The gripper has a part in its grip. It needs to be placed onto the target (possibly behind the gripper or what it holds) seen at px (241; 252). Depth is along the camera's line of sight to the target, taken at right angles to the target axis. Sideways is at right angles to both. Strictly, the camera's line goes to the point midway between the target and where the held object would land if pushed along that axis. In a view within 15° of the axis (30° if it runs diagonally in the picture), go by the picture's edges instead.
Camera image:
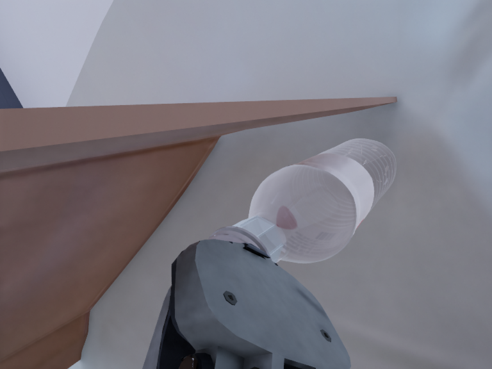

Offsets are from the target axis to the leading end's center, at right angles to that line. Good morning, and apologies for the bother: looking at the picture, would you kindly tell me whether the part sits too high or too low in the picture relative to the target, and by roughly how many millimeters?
Too low, by 1.9 mm
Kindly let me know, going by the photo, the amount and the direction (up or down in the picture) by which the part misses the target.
Down, 1.9 mm
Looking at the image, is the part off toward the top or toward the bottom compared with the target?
It's off toward the bottom of the image.
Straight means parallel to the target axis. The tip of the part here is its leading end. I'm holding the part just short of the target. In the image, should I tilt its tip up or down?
Down
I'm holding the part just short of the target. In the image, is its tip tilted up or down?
Up
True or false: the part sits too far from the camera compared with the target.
False
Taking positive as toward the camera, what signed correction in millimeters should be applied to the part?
-2.1 mm
